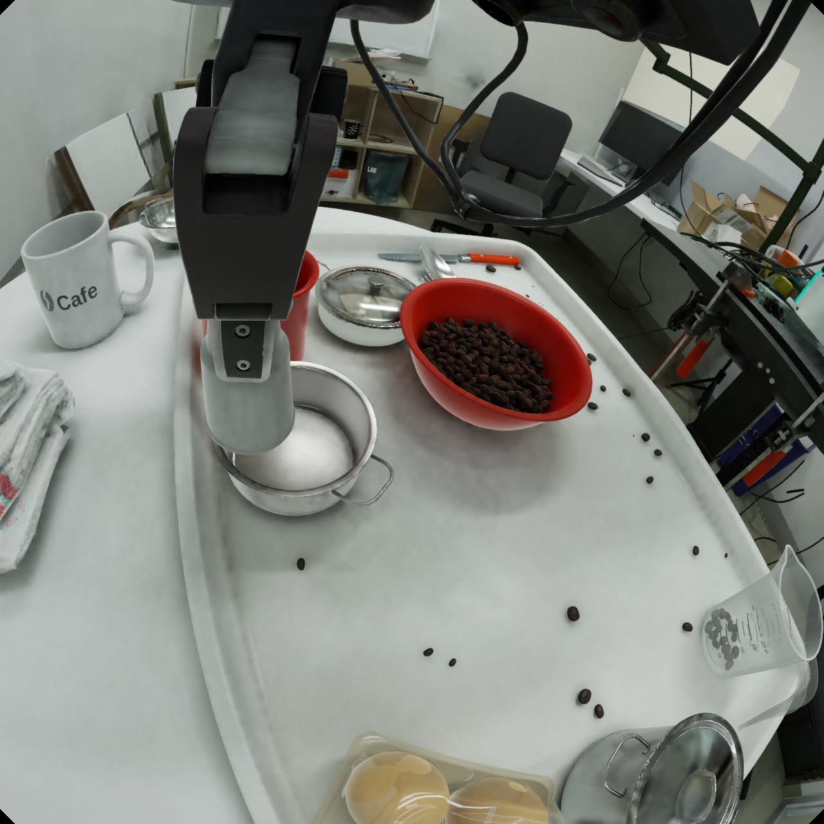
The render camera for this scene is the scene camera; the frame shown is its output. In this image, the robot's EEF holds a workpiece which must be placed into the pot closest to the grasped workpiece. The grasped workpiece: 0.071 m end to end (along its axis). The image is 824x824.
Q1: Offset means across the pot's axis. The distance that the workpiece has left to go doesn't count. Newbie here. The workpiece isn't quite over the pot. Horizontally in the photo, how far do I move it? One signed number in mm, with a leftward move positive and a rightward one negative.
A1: -23.9 mm
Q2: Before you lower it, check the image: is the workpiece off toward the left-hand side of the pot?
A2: Yes
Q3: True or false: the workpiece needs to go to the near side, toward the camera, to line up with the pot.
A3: False
